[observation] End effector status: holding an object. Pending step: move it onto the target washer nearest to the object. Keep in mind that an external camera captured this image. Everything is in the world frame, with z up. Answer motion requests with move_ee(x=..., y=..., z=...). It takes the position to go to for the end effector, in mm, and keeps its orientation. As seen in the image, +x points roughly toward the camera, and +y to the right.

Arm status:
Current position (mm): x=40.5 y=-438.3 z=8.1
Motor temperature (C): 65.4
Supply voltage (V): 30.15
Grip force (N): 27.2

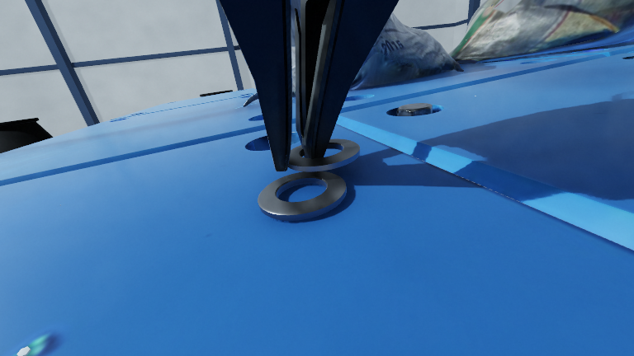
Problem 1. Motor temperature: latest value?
65.4 C
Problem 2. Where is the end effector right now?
x=40.5 y=-438.3 z=8.1
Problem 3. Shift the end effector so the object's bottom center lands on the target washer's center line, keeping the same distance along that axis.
move_ee(x=58.3, y=-447.4, z=8.1)
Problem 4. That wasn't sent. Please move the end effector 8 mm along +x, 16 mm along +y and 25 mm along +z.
move_ee(x=48.5, y=-422.3, z=33.1)
